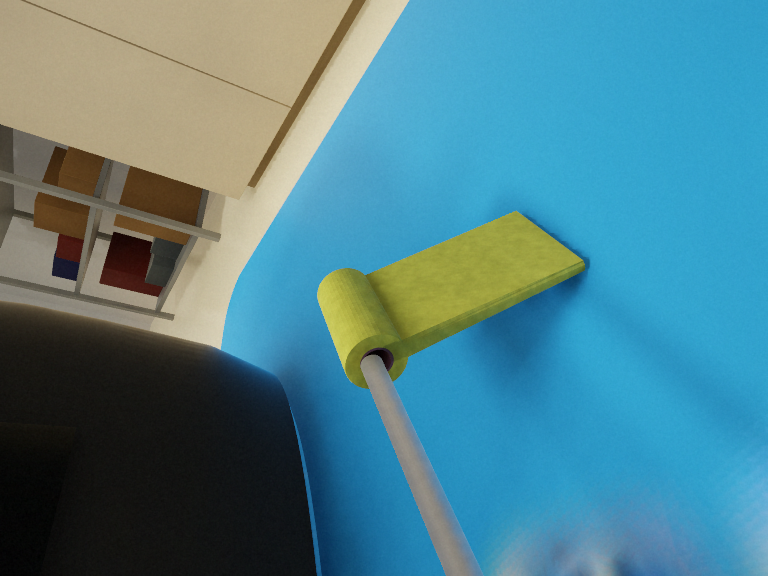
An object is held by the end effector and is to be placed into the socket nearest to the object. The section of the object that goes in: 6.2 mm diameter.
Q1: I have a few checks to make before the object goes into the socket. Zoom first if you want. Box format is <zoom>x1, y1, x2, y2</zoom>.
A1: <zoom>330, 290, 460, 420</zoom>
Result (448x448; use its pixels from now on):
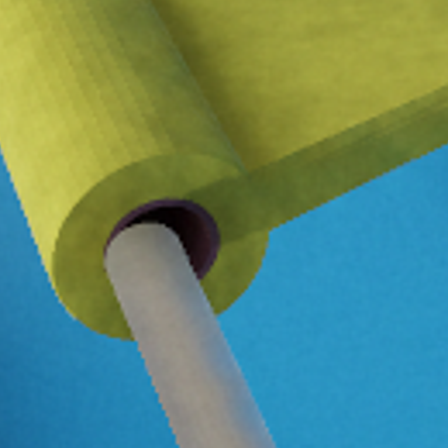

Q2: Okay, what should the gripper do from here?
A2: Move the object 1.5 mm right and 1.7 mm farther from the camera. Then slide it straight in.
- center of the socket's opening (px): x=162, y=249
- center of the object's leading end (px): x=141, y=252
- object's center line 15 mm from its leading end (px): x=196, y=375
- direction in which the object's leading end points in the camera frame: [-0.27, -0.47, 0.84]
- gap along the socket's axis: 1.4 mm
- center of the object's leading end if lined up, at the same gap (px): x=167, y=259
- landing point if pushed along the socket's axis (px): x=136, y=242
